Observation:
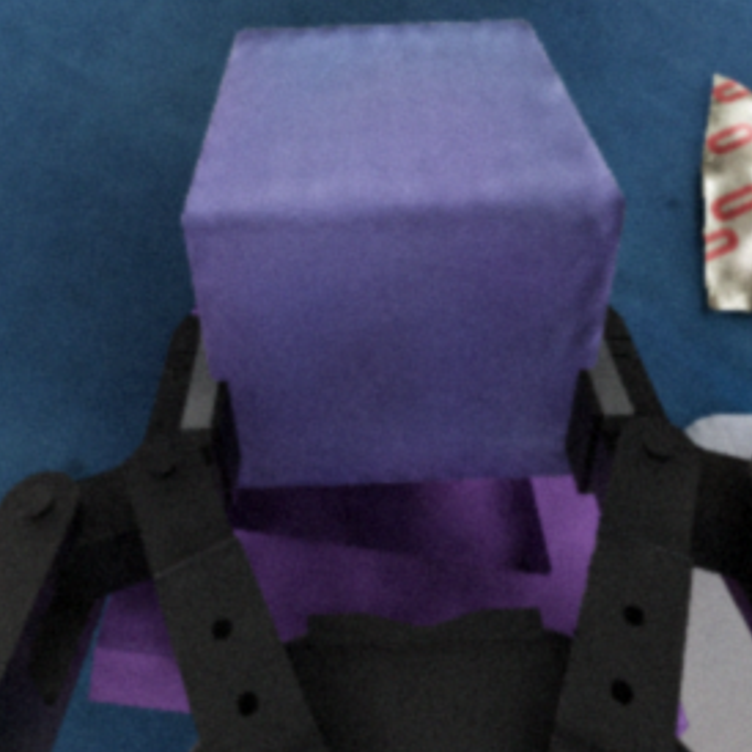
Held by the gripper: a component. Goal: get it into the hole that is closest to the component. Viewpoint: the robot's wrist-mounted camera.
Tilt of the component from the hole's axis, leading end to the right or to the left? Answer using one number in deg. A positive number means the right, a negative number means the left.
13

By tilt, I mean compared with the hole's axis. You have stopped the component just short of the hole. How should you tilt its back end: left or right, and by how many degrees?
Right, 13°

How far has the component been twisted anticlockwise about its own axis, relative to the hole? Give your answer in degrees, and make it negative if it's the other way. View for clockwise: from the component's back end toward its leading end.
1

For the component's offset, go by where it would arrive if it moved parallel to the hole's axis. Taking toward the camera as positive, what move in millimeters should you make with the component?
5 mm

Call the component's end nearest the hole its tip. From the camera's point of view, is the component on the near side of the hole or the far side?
The far side.

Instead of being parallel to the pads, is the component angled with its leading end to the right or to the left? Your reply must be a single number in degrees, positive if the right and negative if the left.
0

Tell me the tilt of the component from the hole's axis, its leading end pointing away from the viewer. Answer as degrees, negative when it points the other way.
8

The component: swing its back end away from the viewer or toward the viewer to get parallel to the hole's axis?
away

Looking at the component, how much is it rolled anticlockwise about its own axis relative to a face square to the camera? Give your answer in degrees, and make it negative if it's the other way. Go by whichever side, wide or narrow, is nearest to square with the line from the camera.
3

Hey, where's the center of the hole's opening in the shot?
(377, 405)

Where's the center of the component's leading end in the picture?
(390, 350)

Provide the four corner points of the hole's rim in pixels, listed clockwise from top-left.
(250, 282), (494, 326), (553, 576), (200, 524)

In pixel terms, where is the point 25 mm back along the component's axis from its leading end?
(390, 272)

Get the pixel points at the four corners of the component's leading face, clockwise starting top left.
(261, 256), (506, 249), (573, 482), (228, 492)

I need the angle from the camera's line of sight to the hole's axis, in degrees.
45

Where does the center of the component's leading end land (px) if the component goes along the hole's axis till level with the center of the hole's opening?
(377, 389)
